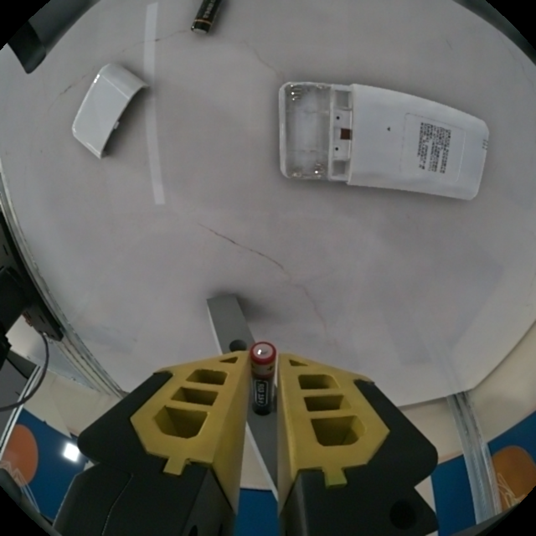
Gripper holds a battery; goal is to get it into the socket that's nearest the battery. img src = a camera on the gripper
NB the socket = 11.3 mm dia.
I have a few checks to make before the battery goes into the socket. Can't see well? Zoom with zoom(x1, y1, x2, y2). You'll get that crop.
zoom(210, 330, 310, 430)
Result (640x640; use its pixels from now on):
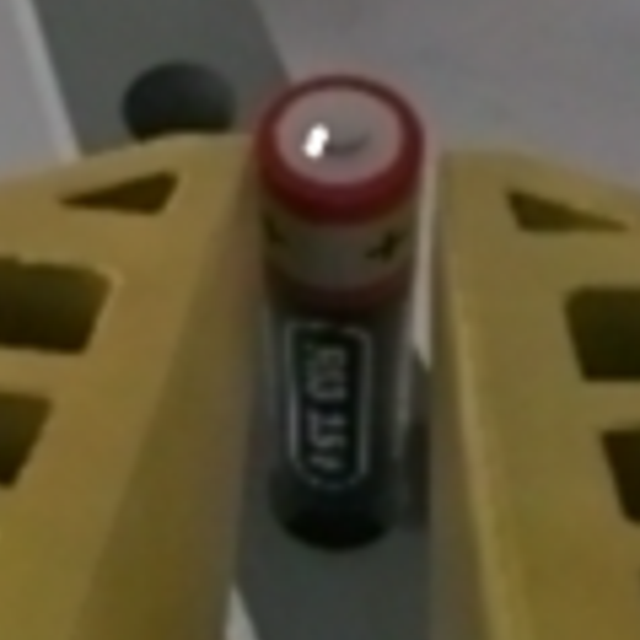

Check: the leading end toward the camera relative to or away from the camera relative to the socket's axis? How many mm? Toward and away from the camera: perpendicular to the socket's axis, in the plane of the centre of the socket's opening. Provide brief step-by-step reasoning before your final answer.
Leading end at [339, 460], socket at [336, 490]
Gap along the axis ≈ 3.0 mm
Pushed straight in, it lands at [338, 473]
Its miss has a component of 16.5 px away from the camera
Scale that way ≈ 10.86 px/mm
Offset = 16.5 / 10.86 = 1.5 mm
So: Away, 1.5 mm

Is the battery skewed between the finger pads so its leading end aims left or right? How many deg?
0 degrees

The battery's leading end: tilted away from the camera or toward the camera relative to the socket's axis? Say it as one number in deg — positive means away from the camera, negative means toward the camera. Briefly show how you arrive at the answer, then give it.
If it were straight, the battery would be seen about 22° from end-on
It's seen about 26° from end-on
Its rear end leans 26 - 22 = 4° away from the camera, so its leading end points toward the camera
So: -4

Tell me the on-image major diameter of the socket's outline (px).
139 px

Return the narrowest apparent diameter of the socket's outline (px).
122 px

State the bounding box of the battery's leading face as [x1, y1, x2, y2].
[275, 407, 403, 515]

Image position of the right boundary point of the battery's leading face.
[403, 462]

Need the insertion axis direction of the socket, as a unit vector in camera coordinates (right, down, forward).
[-0.04, 0.82, 0.58]

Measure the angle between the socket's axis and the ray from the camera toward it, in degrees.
21 degrees

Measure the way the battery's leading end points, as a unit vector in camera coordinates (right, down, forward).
[-0.02, 0.85, 0.52]
